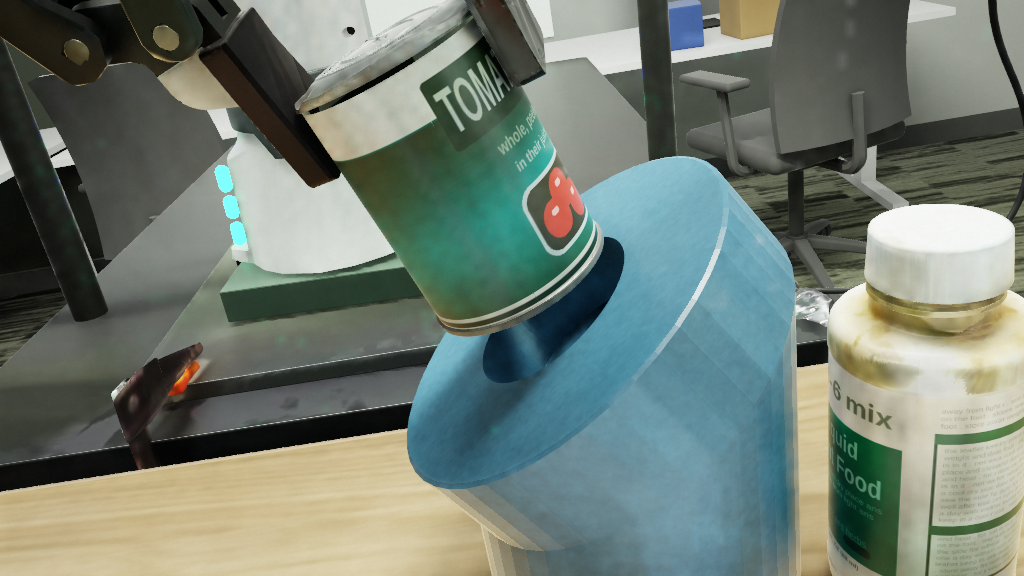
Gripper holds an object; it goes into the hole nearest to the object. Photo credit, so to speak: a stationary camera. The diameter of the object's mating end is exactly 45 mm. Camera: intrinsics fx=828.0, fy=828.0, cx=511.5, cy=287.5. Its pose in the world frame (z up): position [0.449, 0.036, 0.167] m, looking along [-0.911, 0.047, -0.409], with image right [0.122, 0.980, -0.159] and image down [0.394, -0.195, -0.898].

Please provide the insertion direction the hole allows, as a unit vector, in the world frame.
[0.01, 0.56, -0.83]

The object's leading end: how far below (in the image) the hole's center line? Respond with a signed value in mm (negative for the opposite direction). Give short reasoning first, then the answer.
Leading end at [519, 276], hole at [550, 307]
Gap along the axis ≈ 11.2 mm
Pushed straight in, it lands at [550, 305]
Its miss has a component of 1.4 px toward the top of the picture
Scale that way ≈ 4.07 px/mm
Offset = 1.4 / 4.07 = 0.3 mm
Final answer: -0.3

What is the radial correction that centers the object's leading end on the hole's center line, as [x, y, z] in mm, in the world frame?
[0.8, -0.2, -0.1]

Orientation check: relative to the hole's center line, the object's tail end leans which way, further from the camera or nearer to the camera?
nearer

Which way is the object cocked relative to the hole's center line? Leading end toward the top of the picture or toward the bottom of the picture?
down

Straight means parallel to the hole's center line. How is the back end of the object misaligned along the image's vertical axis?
Tilted up

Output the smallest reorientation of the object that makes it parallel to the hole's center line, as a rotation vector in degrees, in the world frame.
[15, -1, -1]
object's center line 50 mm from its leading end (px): [411, 95]
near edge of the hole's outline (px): [581, 336]
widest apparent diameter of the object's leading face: 186 px
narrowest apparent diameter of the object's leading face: 77 px
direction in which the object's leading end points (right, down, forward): [0.47, 0.78, 0.42]
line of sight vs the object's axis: 66 degrees
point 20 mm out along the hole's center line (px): [494, 254]
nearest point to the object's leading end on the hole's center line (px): [519, 278]
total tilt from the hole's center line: 15 degrees
